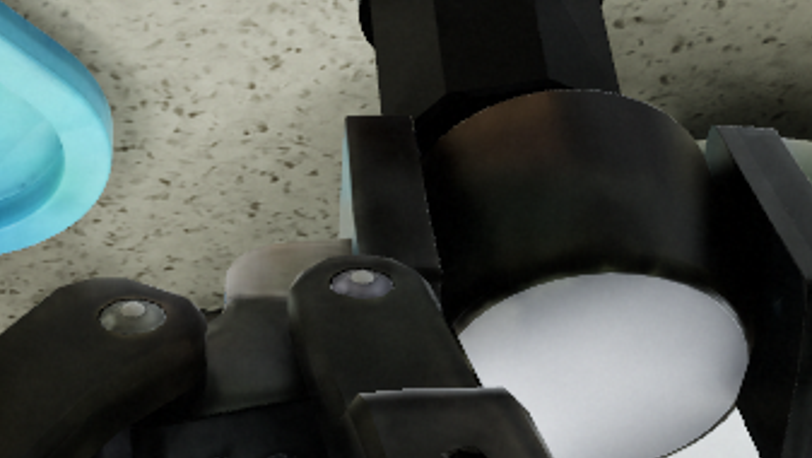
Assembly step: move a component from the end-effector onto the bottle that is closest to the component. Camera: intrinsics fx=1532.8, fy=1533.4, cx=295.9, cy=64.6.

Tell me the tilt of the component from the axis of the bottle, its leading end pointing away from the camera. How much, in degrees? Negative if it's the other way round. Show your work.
If it were straight, the component would be seen about 58° from end-on
It's seen about 45° from end-on
Its back end leans 58 - 45 = 13° nearer to the camera, so its leading end points further from the camera
So: 13
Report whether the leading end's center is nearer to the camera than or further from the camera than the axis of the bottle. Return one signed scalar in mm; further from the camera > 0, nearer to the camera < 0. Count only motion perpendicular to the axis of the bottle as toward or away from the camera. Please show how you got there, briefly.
Leading end at [556, 202], bottle at [506, 155]
Gap along the axis ≈ 5.8 mm
Pushed straight on, it lands at [548, 159]
Its miss has a component of 11.1 px further from the camera
Scale that way ≈ 4.91 px/mm
Offset = 11.1 / 4.91 = 2.3 mm
So: 2.3
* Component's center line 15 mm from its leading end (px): [575, 305]
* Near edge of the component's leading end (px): [538, 89]
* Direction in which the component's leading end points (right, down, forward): [0.00, -0.64, 0.77]
